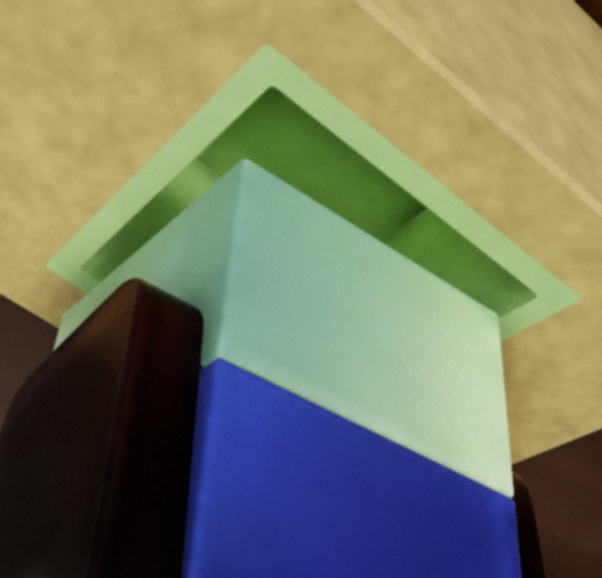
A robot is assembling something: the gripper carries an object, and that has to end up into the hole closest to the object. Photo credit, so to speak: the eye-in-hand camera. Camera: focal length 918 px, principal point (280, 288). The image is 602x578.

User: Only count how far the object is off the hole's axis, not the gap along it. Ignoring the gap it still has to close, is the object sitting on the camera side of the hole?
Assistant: No
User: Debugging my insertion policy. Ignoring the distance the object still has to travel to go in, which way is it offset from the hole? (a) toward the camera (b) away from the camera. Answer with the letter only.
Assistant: b
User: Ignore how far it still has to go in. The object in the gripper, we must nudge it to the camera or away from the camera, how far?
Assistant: To the camera, 3 mm.
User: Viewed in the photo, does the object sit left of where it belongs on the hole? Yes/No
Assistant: Yes
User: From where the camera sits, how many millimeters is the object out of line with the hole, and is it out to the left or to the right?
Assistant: 2 mm, to the left
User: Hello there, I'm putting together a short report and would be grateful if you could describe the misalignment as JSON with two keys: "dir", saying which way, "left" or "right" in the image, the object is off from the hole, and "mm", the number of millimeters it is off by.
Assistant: {"dir": "left", "mm": 2}
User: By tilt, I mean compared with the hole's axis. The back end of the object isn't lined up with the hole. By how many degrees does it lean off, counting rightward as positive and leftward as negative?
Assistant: +7°
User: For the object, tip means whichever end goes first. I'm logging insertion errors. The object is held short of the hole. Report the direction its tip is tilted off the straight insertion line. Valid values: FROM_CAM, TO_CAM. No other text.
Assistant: TO_CAM
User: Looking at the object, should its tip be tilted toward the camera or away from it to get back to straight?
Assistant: away
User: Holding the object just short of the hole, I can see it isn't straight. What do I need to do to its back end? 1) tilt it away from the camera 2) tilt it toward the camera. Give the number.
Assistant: 2
